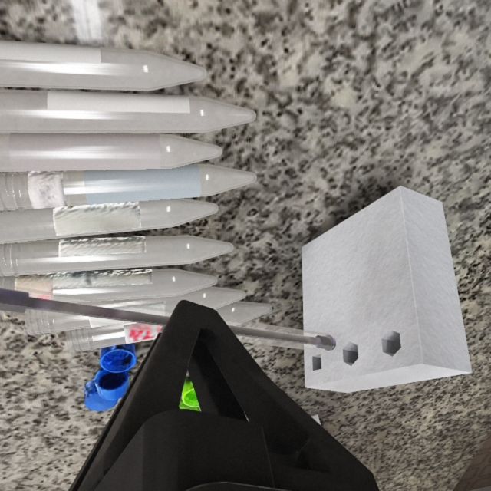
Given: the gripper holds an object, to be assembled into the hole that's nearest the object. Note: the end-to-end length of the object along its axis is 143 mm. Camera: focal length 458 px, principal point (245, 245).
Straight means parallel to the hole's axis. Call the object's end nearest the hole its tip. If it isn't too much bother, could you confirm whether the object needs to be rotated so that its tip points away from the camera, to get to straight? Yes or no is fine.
No

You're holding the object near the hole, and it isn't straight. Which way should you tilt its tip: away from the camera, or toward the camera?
toward

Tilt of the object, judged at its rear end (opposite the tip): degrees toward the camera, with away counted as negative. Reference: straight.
10°

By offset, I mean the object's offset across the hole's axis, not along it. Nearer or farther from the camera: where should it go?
farther

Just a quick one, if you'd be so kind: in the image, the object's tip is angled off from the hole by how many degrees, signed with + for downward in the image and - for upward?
-2°

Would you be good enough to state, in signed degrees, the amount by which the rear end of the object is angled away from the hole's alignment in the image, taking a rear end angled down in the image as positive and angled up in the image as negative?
+2°

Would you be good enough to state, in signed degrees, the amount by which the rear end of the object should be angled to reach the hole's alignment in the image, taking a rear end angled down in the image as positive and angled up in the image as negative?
-2°

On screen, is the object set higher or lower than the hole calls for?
higher
